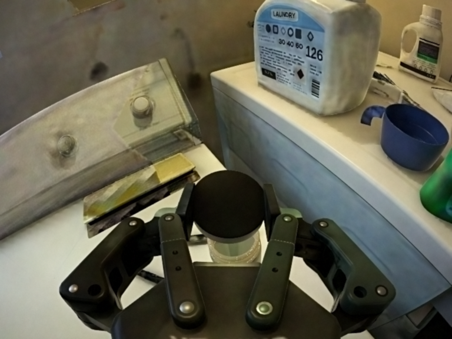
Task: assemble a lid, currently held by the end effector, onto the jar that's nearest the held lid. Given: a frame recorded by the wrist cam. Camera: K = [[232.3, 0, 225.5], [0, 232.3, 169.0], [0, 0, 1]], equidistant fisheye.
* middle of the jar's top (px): (233, 236)
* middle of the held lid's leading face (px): (228, 209)
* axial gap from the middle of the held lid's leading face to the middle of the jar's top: 37.0 mm
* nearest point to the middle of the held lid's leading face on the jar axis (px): (228, 209)
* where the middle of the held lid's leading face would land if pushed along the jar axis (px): (233, 236)

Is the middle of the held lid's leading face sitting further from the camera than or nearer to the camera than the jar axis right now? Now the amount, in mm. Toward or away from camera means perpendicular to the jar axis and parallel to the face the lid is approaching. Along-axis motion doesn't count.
0.0 mm

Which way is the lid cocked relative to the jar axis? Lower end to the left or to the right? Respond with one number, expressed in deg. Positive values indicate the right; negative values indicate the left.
-5

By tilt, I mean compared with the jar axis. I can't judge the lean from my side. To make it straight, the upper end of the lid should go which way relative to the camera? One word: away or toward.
away
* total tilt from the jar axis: 15°
